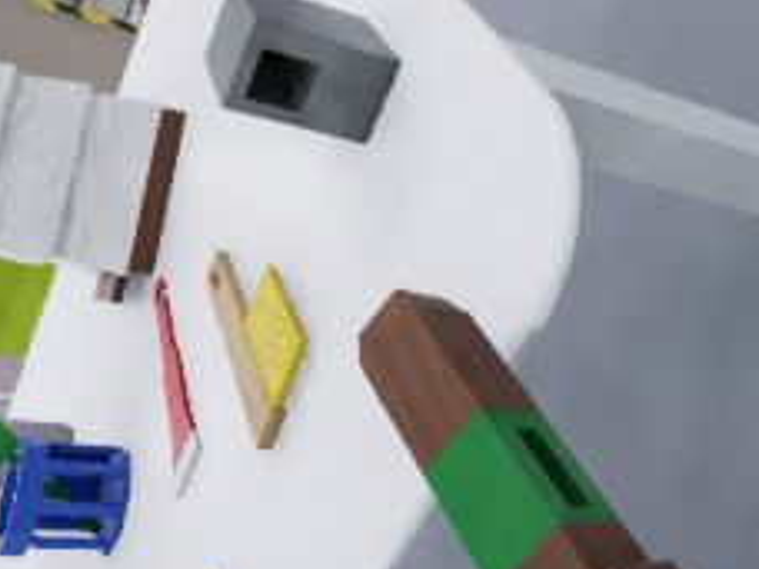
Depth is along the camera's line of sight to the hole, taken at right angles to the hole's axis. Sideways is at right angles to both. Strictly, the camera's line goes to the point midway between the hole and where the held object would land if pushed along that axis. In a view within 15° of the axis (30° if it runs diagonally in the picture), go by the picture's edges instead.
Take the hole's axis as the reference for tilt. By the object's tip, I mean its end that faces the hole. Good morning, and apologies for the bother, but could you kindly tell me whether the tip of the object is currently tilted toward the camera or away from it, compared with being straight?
Toward
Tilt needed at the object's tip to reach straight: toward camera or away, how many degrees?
Away, 15°
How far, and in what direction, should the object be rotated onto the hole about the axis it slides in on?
12 degrees counterclockwise
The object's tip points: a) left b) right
a
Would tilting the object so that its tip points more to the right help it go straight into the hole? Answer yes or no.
yes
